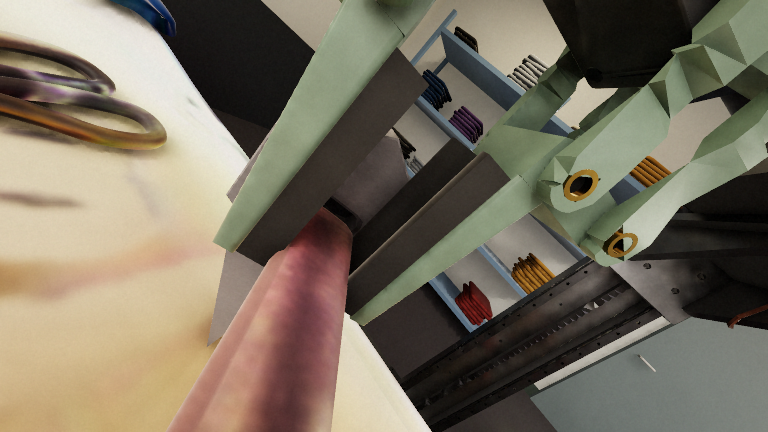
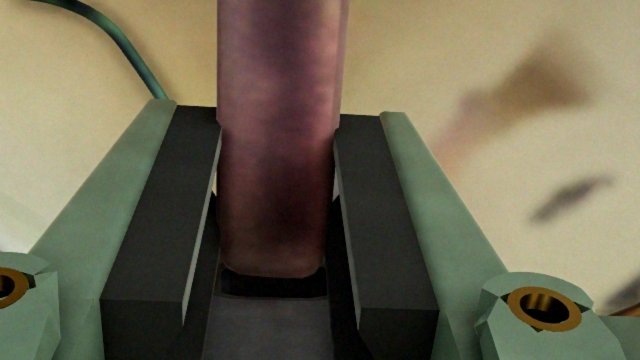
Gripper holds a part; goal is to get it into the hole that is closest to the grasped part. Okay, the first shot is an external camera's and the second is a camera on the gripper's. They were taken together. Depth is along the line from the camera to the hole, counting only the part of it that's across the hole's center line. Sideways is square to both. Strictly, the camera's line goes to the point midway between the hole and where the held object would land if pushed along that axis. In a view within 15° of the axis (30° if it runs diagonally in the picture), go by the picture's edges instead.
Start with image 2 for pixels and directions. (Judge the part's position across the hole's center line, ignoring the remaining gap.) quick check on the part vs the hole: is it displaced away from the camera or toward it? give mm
away from the camera, 3 mm
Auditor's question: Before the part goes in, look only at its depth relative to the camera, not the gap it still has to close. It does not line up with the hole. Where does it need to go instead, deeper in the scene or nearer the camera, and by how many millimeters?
Nearer the camera, 3 mm
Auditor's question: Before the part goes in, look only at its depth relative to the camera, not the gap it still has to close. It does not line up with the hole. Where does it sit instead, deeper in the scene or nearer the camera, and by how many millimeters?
Deeper in the scene, 3 mm
